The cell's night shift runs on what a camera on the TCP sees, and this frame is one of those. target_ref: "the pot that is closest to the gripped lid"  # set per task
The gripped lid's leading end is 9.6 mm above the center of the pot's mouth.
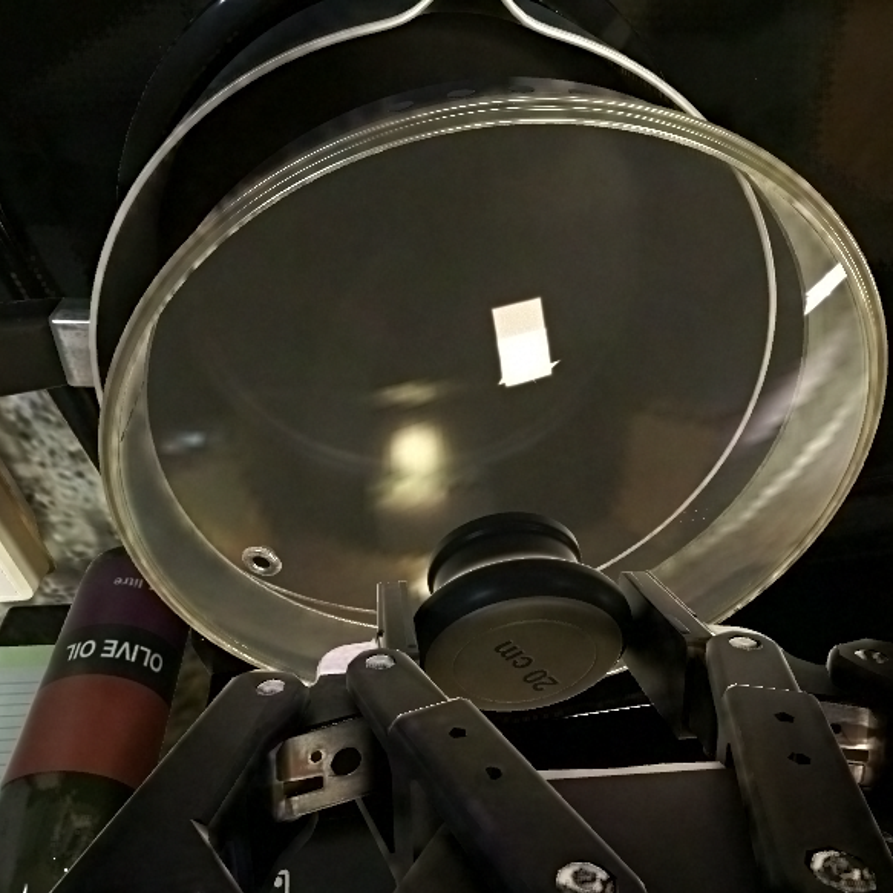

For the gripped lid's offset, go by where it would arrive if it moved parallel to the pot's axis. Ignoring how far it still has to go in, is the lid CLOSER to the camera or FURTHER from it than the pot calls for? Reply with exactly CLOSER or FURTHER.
FURTHER

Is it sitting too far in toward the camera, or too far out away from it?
Too far out away from it

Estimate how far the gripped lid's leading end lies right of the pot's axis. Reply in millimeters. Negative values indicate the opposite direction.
10

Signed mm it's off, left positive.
-10 mm

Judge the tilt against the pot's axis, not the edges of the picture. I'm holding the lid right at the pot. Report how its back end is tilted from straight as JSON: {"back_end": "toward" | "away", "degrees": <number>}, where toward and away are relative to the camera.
{"back_end": "away", "degrees": 2}

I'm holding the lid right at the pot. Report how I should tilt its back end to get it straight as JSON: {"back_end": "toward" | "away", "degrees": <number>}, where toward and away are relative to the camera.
{"back_end": "toward", "degrees": 2}
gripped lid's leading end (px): x=474, y=440
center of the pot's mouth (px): x=435, y=407
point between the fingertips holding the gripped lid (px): x=509, y=611
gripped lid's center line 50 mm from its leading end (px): x=501, y=561
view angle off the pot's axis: 35°
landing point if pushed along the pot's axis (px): x=470, y=422
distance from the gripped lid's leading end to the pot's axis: 13 mm
